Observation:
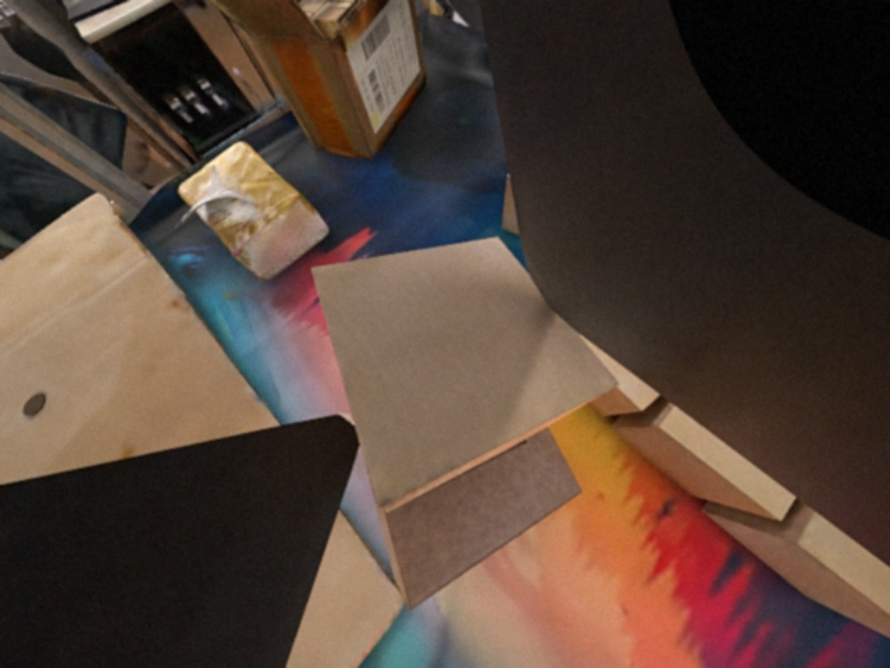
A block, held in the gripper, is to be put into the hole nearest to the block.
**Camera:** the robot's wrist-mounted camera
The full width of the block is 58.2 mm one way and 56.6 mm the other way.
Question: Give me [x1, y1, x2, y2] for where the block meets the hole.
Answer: [280, 220, 680, 620]
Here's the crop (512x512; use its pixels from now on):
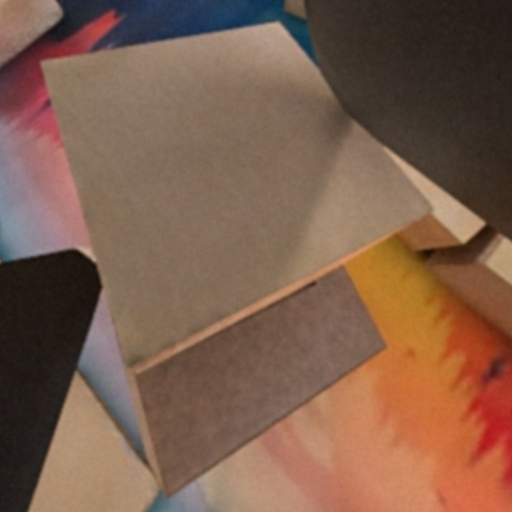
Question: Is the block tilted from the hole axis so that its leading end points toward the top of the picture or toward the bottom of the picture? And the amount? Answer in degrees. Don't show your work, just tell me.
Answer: down, 4°
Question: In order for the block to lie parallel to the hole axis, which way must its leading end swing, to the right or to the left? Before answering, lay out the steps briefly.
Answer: Leading end at (193, 237)
50 mm back along its center line: (221, 158)
If it were straight, that would be at (250, 174)
The difference has a component of 27.6 px to the left
At about 4.44 px/mm, that's 27.6 / 4.44 = 6.2 mm
Its tail end leans asin(6.2 / 50) = 7° that way, so its leading end points to the right
Answer: left
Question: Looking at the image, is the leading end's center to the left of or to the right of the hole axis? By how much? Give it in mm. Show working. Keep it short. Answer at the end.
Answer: Leading end at (193, 237), hole at (220, 237)
Gap along the axis ≈ 10.1 mm
Pushed straight in, it lands at (187, 245)
Its miss has a component of 33.0 px to the left
Scale that way ≈ 2.64 px/mm
Offset = 33.0 / 2.64 = 12.5 mm
Answer: left, 12.5 mm
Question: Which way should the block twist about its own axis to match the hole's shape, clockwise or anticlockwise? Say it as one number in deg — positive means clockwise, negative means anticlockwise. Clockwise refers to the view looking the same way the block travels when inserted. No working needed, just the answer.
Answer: 1
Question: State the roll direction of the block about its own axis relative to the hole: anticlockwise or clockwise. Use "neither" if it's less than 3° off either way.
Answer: neither
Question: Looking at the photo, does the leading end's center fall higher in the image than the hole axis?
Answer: no
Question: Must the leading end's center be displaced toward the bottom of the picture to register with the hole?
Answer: no
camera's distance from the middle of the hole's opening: 13.1 cm
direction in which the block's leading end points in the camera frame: [-0.16, 0.56, 0.81]
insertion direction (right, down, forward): [-0.28, 0.49, 0.82]
